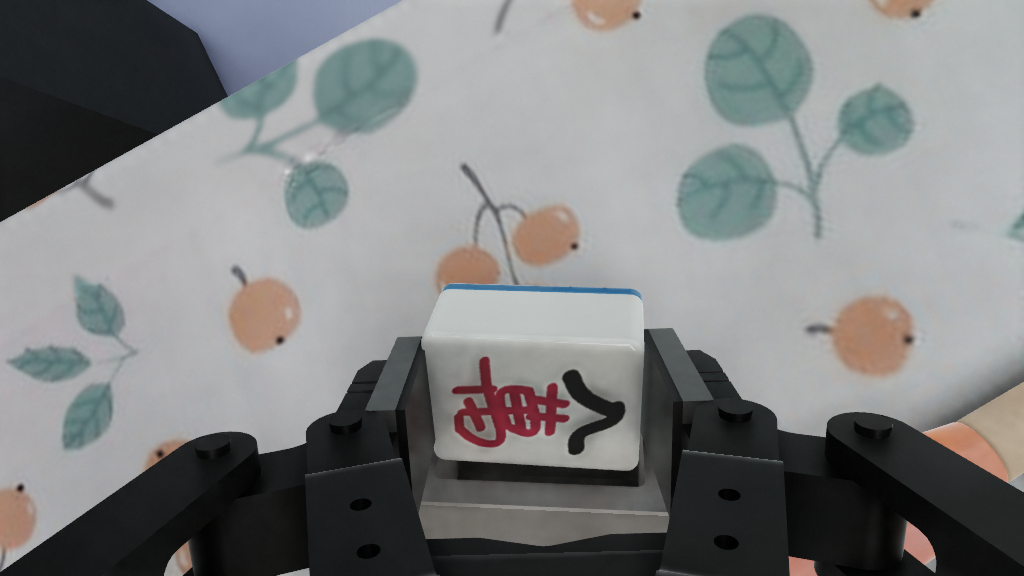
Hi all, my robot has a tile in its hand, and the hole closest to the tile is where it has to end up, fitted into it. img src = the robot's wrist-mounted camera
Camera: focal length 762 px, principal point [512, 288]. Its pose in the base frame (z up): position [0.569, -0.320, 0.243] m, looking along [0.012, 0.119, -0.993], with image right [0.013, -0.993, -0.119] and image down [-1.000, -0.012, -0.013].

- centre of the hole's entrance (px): [541, 446]
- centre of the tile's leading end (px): [539, 434]
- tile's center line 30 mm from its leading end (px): [535, 319]
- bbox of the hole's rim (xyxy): [432, 411, 645, 487]
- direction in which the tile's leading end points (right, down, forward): [0.04, 0.87, 0.49]
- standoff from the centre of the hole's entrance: 2.0 mm
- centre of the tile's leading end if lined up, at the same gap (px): [541, 439]
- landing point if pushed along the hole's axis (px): [539, 441]
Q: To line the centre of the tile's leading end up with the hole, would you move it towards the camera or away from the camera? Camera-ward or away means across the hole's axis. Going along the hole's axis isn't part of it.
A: towards
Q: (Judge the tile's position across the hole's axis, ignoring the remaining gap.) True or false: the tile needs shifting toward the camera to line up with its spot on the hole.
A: True
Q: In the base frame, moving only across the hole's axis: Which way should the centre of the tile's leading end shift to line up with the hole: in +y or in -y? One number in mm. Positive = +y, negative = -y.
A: -0.6
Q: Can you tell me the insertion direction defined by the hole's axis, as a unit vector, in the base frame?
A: [-0.87, 0.00, -0.49]
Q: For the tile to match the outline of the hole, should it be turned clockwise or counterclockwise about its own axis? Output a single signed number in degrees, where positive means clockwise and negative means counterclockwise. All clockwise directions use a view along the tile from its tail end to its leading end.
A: -1
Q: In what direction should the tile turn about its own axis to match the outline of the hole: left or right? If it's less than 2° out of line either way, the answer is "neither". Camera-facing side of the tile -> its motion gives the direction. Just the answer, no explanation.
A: neither
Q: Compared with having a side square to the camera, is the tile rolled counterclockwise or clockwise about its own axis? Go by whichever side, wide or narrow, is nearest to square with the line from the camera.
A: clockwise
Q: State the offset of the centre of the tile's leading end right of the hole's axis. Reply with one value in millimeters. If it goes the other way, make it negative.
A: -0.4
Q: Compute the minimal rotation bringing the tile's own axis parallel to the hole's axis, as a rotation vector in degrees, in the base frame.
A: [0, 1, 0]
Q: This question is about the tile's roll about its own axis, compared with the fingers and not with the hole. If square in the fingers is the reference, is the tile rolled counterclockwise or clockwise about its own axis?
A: clockwise
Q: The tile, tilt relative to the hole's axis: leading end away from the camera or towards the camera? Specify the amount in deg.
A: away, 1°
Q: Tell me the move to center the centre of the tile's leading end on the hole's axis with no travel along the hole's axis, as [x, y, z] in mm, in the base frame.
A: [-0.7, -0.6, 1.3]
